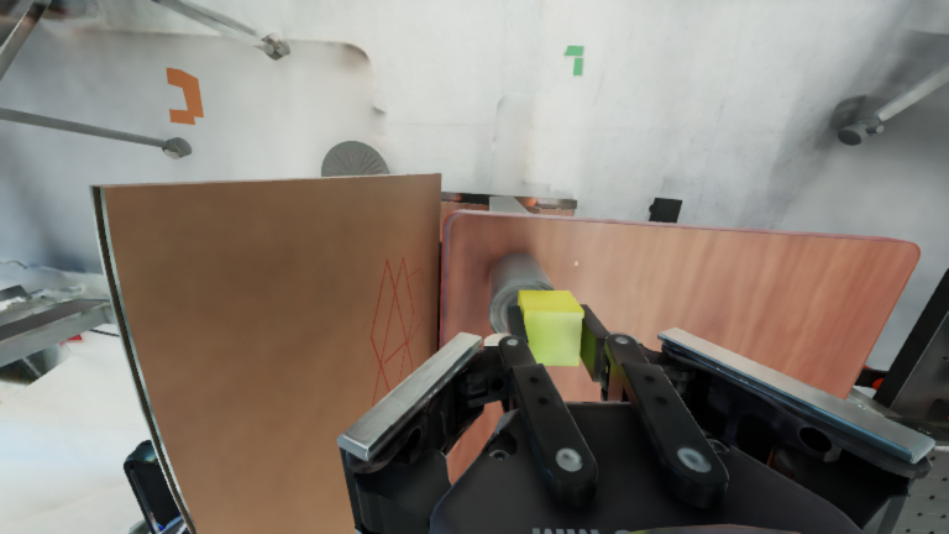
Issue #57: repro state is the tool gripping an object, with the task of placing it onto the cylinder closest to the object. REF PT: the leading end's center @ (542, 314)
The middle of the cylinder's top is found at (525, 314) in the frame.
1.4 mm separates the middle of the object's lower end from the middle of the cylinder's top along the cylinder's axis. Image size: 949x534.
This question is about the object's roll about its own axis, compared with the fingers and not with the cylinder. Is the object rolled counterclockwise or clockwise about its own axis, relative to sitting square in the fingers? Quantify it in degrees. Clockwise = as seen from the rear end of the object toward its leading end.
clockwise, 2 degrees
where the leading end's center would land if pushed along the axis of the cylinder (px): (541, 313)
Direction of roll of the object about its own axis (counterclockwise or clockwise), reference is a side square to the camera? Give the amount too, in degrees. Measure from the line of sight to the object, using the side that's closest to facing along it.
clockwise, 23 degrees
